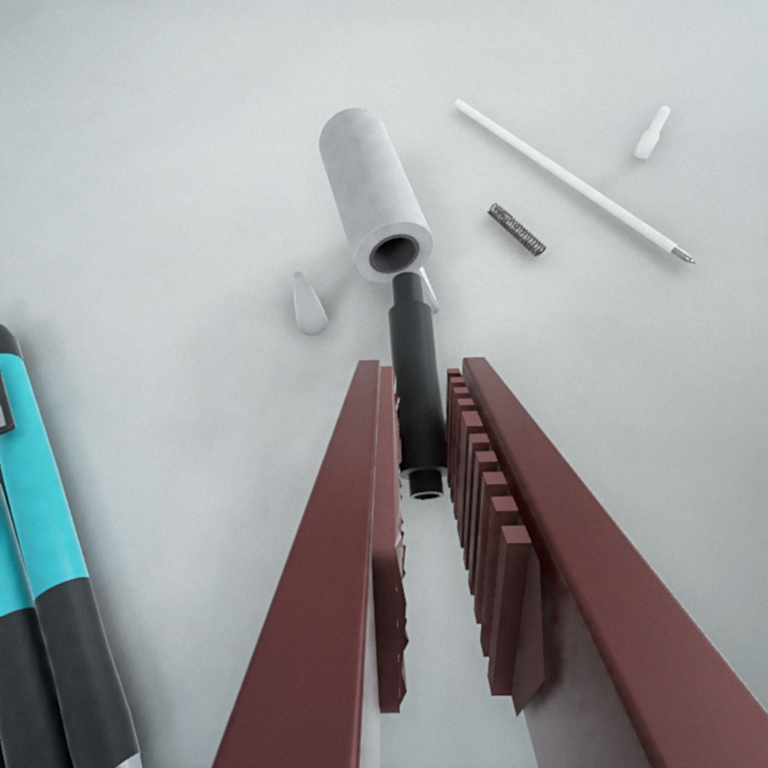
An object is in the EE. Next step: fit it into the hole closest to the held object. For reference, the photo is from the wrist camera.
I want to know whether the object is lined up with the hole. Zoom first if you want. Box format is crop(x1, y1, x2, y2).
crop(300, 200, 530, 430)
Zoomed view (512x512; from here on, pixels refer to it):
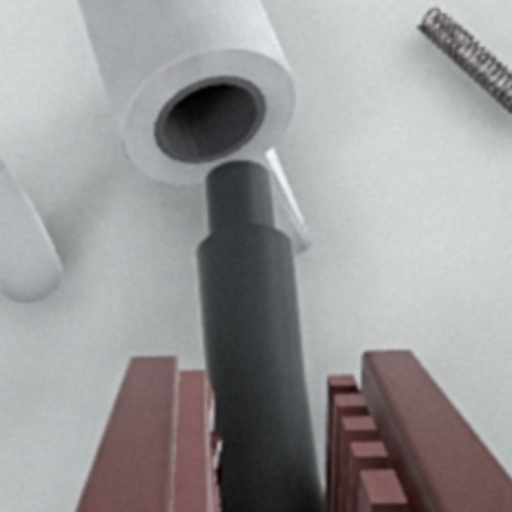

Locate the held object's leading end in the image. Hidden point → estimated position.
x=237, y=183

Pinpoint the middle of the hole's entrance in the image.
x=210, y=121

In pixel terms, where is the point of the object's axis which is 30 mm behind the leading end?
x=262, y=451

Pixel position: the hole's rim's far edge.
x=222, y=152

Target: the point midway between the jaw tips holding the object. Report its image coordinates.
x=270, y=484

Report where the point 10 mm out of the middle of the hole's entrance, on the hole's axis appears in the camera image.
x=237, y=193

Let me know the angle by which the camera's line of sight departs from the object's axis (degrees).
50°

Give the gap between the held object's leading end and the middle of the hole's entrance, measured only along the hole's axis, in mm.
8.4 mm

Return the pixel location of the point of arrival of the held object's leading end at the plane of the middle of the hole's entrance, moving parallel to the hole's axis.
x=215, y=123

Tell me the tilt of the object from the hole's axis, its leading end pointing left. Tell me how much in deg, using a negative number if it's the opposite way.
-12

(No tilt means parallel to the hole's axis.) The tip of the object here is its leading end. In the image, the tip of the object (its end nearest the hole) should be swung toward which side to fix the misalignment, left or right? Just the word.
left

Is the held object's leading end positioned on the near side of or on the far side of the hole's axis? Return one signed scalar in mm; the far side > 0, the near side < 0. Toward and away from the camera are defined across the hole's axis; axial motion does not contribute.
0.5
